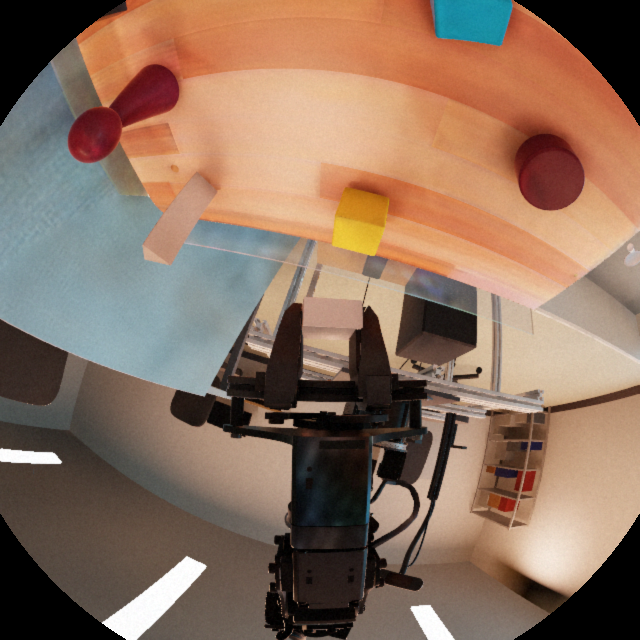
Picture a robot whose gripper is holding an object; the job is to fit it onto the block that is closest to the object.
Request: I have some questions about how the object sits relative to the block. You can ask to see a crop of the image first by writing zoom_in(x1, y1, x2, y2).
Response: zoom_in(230, 180, 410, 360)
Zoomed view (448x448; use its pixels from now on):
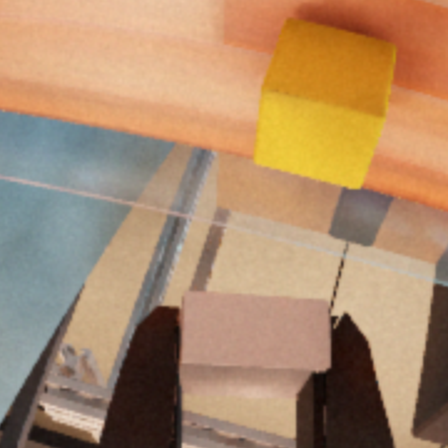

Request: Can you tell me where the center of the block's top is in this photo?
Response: (314, 143)

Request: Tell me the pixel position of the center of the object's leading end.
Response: (246, 317)

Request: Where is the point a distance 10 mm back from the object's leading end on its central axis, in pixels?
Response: (245, 362)

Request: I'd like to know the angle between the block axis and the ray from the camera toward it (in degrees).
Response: 49 deg

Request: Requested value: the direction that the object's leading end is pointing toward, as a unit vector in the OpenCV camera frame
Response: [0.02, -0.96, 0.27]

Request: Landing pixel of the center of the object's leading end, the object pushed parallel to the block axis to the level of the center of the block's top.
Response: (293, 149)

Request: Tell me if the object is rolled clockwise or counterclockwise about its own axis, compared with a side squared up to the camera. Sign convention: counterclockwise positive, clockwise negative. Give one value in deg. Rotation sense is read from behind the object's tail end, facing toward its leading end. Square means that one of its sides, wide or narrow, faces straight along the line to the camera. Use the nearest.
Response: -9

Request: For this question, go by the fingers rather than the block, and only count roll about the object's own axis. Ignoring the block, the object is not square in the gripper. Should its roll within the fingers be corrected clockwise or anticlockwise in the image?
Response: Anticlockwise

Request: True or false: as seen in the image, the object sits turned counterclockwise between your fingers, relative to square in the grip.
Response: False

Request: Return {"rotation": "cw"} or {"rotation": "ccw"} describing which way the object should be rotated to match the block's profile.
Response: {"rotation": "ccw"}

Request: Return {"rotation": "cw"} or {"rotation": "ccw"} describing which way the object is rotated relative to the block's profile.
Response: {"rotation": "cw"}

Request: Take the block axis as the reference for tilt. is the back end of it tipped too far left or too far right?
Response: right

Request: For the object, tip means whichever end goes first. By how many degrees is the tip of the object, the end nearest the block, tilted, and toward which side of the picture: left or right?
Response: 14° to the left

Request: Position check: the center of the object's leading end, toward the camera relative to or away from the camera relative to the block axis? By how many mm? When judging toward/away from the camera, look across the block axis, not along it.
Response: Away, 4.4 mm

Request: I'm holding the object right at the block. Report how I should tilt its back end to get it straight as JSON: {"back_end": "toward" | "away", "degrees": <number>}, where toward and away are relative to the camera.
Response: {"back_end": "toward", "degrees": 6}

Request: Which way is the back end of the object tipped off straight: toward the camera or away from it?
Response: The back end is tipped away from the camera.
